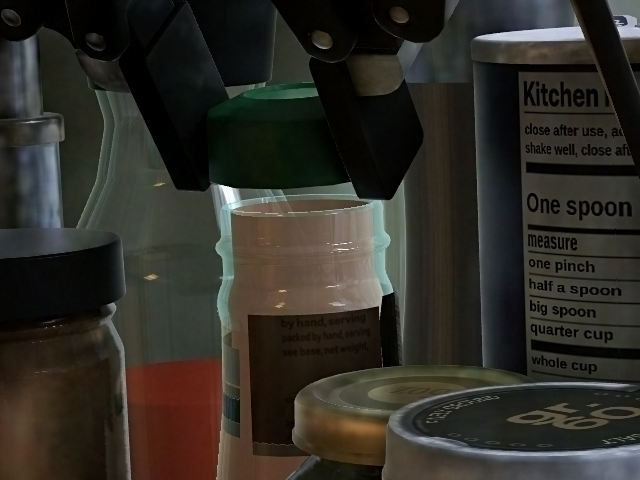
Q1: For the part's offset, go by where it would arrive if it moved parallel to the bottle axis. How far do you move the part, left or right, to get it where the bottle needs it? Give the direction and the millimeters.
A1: 0.7 mm left
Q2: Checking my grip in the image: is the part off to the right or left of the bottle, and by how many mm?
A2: Right, 0.7 mm
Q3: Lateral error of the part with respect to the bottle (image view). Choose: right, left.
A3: Right
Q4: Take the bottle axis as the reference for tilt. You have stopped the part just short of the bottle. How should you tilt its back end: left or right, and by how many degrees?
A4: Right, 2°
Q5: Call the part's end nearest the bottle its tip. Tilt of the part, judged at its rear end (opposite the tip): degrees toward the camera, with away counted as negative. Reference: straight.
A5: 4°
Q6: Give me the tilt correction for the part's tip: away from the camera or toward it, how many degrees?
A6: Toward the camera, 4°
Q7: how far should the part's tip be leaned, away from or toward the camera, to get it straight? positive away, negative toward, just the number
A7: -4°
